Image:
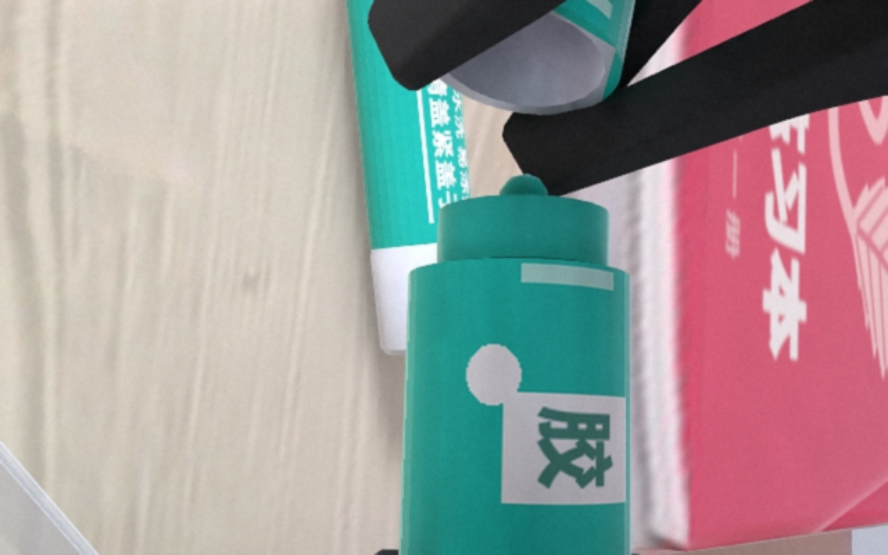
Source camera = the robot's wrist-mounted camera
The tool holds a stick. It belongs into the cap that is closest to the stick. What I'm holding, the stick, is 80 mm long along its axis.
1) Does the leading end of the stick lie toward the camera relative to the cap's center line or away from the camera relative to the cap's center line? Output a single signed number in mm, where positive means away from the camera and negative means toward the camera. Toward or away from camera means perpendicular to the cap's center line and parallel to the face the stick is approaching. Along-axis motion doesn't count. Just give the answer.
0
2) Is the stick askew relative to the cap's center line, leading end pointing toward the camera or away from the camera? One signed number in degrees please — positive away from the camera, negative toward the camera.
-10
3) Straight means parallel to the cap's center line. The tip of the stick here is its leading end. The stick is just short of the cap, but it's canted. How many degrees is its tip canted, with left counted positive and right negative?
+11°
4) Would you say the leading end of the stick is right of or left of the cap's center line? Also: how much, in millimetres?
Right, 4 mm
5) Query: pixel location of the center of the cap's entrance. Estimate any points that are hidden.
(517, 59)
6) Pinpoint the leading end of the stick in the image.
(523, 174)
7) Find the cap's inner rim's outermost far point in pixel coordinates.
(509, 103)
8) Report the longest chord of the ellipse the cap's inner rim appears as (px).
172 px
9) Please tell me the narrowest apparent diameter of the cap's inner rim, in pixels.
96 px
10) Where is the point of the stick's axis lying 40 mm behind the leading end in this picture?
(519, 529)
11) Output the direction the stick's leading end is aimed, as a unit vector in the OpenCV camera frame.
[0.02, -0.99, 0.16]
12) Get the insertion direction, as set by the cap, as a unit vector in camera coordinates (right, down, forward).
[0.22, -0.92, 0.33]
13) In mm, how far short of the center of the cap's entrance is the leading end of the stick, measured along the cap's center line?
15 mm
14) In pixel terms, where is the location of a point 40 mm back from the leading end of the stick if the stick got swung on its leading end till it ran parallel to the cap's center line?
(450, 520)
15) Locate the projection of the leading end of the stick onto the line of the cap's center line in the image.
(493, 169)
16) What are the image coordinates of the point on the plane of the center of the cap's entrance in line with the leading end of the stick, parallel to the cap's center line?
(546, 64)
